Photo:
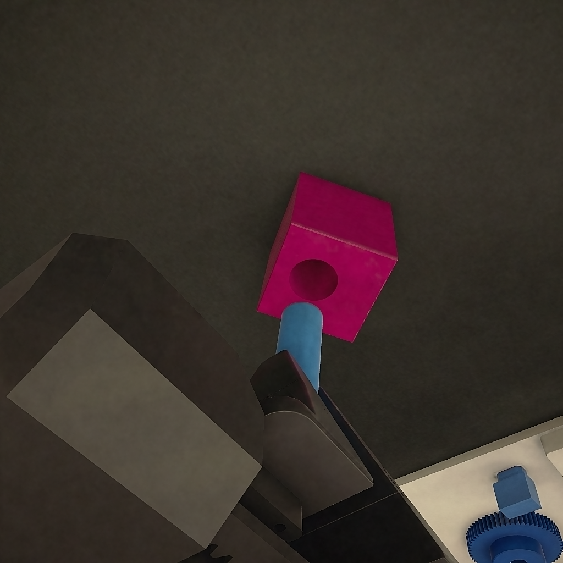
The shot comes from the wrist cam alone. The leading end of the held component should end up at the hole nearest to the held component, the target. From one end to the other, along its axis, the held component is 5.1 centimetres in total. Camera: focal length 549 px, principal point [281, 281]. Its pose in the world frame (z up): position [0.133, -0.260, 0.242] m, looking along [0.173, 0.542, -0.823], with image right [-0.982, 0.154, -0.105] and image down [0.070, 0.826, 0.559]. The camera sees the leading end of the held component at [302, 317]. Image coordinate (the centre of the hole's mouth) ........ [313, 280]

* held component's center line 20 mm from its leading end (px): [298, 352]
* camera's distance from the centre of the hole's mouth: 23.0 cm
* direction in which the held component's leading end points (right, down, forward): [0.10, -0.58, 0.81]
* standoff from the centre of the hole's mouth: 22.5 mm
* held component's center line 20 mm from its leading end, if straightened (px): [298, 351]
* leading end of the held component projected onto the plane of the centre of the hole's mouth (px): [306, 284]
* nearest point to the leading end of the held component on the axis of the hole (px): [310, 313]
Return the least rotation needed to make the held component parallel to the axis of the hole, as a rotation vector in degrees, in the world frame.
[1, 0, 0]
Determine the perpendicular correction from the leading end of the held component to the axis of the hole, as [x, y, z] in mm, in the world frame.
[-3.2, -1.9, 0.0]
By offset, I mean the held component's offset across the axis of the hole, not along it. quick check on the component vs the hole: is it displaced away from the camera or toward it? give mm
away from the camera, 2.6 mm
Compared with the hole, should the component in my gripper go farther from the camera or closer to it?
It should go closer to the camera.
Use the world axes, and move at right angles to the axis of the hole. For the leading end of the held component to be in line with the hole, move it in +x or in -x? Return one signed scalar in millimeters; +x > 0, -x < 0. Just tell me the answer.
-3.2
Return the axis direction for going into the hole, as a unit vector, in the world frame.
[0.00, 0.00, -1.00]
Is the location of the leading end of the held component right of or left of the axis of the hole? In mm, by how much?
left, 2.7 mm
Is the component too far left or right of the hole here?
left
